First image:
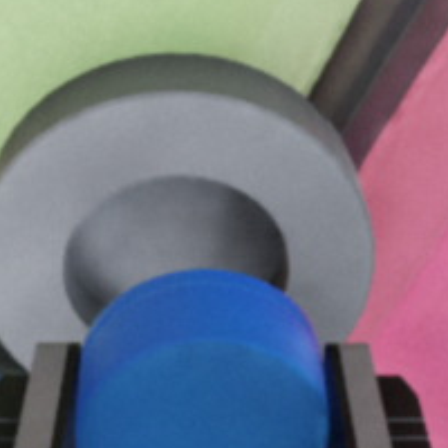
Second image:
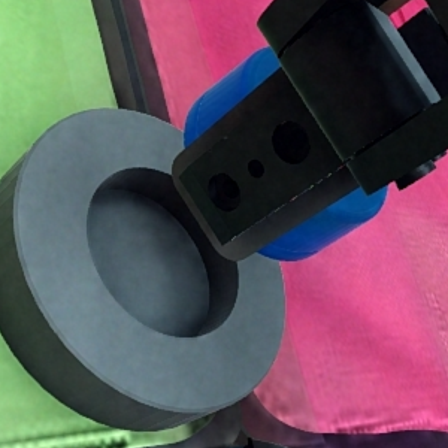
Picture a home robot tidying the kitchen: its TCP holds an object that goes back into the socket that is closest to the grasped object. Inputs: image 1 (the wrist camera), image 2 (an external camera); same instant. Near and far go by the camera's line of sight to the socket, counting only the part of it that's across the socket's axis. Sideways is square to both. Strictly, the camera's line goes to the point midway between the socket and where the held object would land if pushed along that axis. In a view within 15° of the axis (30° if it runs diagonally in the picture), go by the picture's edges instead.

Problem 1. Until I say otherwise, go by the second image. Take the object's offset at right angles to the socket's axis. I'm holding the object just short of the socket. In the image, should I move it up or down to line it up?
down
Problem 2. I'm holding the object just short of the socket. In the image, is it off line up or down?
up
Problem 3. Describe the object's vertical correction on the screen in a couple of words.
Move it down
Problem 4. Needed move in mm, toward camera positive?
4.1 mm
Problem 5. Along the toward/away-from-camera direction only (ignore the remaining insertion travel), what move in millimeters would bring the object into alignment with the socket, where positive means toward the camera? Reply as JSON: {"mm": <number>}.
{"mm": 4.1}
